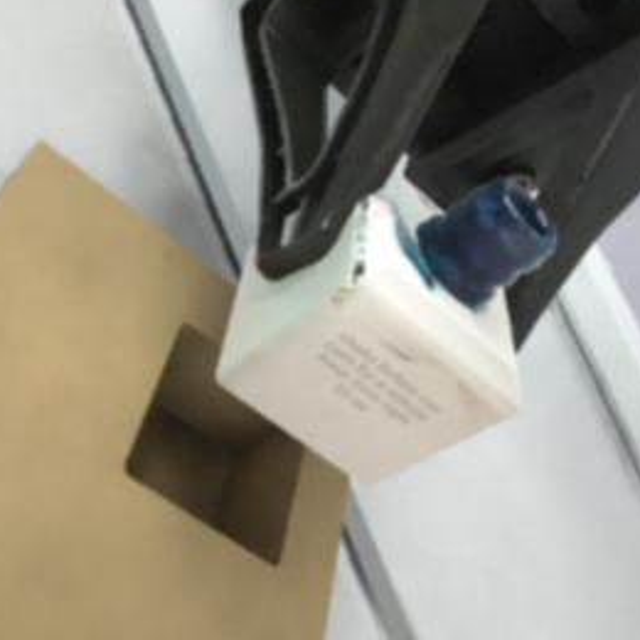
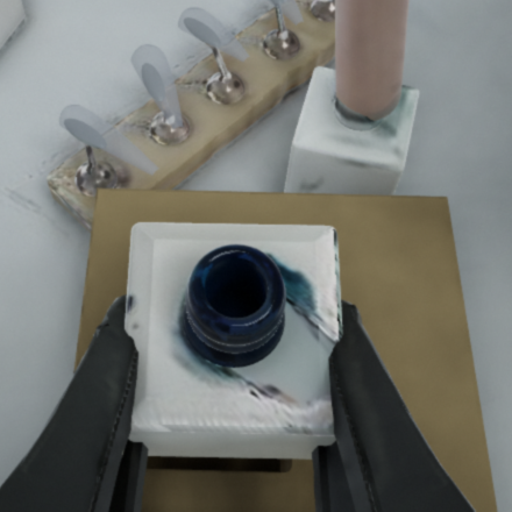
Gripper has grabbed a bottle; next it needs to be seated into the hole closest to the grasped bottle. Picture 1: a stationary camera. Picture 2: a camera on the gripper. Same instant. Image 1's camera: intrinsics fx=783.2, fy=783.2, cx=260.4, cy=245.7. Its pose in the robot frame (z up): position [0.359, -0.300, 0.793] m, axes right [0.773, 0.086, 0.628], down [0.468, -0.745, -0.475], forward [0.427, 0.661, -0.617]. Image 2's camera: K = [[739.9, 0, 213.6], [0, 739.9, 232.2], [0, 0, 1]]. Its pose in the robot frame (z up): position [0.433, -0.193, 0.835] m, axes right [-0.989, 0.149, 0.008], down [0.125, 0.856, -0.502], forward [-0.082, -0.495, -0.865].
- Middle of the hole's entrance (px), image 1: (228, 438)
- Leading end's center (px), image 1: (303, 364)
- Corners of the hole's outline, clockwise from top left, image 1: (182, 319), (311, 412), (278, 569), (121, 471)
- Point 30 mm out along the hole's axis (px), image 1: (354, 371)
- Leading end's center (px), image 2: (229, 367)
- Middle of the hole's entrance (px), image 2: (210, 389)
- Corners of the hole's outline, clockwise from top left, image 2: (137, 315), (287, 319), (292, 472), (125, 468)
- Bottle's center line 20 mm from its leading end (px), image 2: (232, 335)
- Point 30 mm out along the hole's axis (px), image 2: (211, 330)
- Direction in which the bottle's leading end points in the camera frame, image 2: [0.00, 0.40, 0.91]
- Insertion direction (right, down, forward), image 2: [-0.01, 0.50, 0.86]
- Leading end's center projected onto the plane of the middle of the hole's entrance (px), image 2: (226, 406)
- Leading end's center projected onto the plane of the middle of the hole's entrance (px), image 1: (218, 413)
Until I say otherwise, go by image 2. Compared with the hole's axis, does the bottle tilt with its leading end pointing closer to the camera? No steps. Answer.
No
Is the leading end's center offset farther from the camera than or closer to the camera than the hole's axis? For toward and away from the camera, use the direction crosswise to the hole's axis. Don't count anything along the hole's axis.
Closer
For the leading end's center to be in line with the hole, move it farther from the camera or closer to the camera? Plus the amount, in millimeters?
3.1 mm farther
